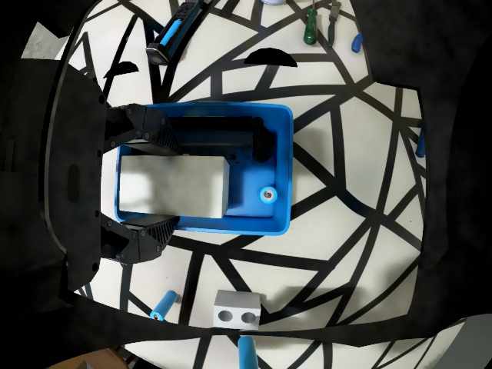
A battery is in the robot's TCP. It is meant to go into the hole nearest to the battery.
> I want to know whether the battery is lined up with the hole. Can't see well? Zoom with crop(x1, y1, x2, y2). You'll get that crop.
crop(210, 269, 310, 369)
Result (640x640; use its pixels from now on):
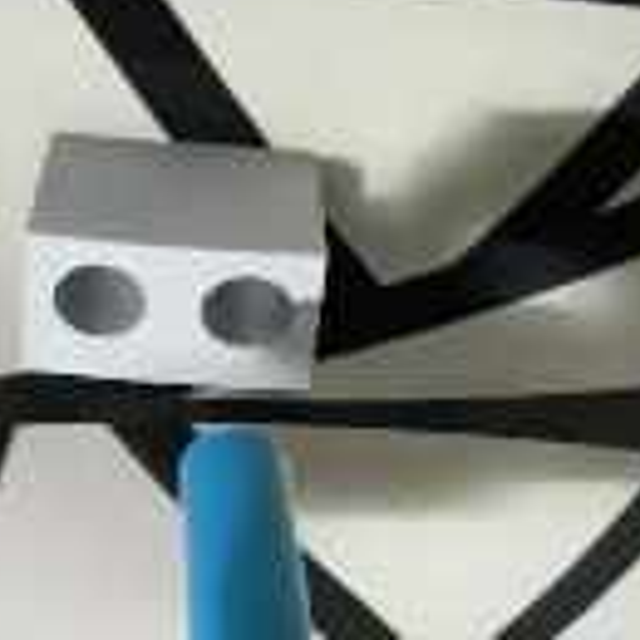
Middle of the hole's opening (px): x=247, y=312
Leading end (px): x=233, y=463
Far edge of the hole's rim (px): x=247, y=347
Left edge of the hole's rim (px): x=199, y=312
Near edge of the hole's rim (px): x=246, y=276
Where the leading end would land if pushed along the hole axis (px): x=233, y=312
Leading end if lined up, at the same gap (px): x=249, y=463

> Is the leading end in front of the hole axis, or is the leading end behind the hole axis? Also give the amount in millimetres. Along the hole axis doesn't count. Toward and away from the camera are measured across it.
0 mm

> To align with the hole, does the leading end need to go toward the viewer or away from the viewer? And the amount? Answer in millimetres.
0 mm

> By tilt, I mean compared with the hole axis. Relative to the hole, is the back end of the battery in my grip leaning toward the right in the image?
Yes
